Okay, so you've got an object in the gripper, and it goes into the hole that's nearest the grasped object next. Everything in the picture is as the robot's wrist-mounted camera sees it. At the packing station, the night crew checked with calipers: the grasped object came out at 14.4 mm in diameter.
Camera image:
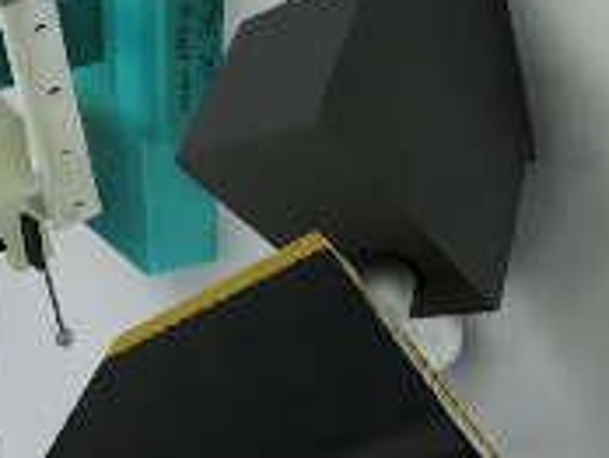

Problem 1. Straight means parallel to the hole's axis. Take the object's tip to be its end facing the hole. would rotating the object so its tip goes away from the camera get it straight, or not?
no
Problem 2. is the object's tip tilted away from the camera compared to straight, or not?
yes
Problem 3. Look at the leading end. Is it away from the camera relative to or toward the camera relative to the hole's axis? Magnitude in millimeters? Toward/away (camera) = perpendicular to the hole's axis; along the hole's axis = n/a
Toward, 2.2 mm
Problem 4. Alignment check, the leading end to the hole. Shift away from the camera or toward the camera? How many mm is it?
Away, 2.2 mm
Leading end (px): (375, 275)
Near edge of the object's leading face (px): (382, 249)
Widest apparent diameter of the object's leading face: 82 px
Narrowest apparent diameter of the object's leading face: 51 px
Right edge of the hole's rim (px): (427, 285)
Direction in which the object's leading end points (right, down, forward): [0.27, -0.76, 0.59]
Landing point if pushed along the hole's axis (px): (378, 265)
